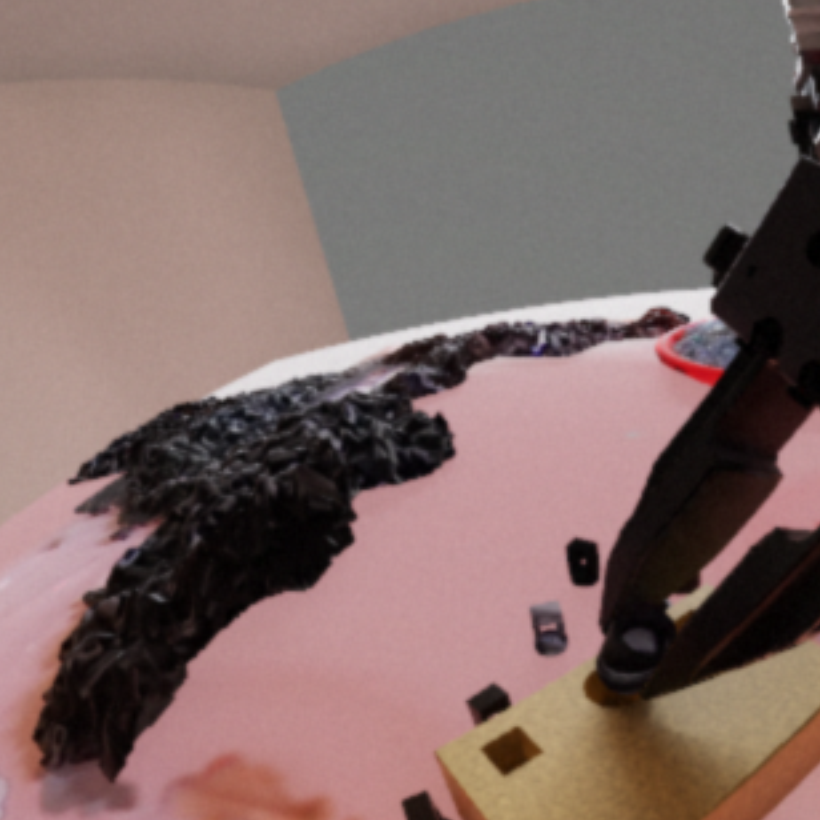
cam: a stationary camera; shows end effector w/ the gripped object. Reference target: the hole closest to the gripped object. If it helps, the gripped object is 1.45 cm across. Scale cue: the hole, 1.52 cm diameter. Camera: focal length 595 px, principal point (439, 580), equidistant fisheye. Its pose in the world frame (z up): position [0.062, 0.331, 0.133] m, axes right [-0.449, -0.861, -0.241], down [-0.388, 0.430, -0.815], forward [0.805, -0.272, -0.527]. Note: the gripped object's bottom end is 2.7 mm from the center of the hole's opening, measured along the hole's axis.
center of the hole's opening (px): (614, 684)
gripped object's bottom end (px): (621, 673)
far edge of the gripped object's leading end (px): (622, 649)
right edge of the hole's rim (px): (645, 682)
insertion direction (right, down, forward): [0.24, 0.82, 0.53]
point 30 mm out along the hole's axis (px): (605, 584)
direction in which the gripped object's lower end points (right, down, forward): [0.00, 0.59, 0.81]
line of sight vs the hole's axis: 45°
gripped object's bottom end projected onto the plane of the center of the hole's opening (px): (622, 680)
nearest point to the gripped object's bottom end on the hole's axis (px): (613, 677)
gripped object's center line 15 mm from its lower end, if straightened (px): (618, 625)
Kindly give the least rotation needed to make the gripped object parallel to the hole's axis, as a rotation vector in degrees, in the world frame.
[-2, 25, 0]
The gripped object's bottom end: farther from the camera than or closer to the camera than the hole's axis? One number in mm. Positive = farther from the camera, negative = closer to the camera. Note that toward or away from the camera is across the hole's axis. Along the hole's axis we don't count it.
1.1
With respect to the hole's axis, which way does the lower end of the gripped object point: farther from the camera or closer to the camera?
farther
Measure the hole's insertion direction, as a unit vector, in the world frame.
[0.00, 0.00, -1.00]
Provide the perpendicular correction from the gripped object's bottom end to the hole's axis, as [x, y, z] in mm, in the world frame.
[0.4, 2.3, 0.0]
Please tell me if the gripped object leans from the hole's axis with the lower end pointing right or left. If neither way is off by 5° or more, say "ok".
left
